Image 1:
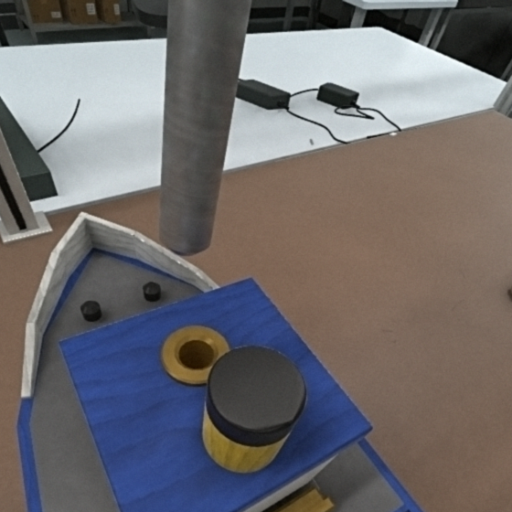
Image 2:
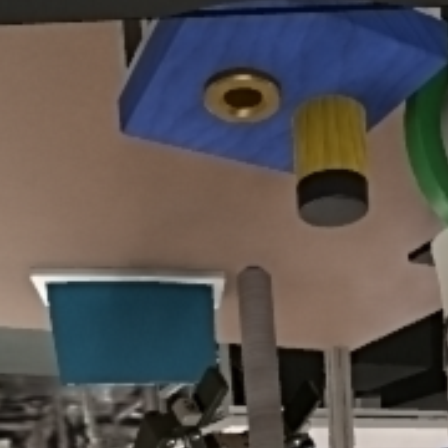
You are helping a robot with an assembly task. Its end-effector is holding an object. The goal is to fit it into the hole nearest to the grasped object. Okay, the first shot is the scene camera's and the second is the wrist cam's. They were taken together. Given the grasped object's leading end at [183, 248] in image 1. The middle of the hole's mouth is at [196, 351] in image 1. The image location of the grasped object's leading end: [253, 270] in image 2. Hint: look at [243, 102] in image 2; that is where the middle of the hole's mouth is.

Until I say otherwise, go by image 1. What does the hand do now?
Swing the object's back end 6° to the left and 6° toward the viewer, pivoting on its leading end. Shift the object 2.6 mm to the right and 3.1 mm away from the viewer. Then push it straight in.
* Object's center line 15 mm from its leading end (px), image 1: [194, 143]
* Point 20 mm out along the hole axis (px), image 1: [198, 292]
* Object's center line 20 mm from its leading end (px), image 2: [259, 357]
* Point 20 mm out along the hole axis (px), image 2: [249, 201]
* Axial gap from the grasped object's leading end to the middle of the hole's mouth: 33.0 mm
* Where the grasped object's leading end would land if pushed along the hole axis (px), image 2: [242, 113]
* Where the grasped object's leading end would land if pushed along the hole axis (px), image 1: [185, 362]
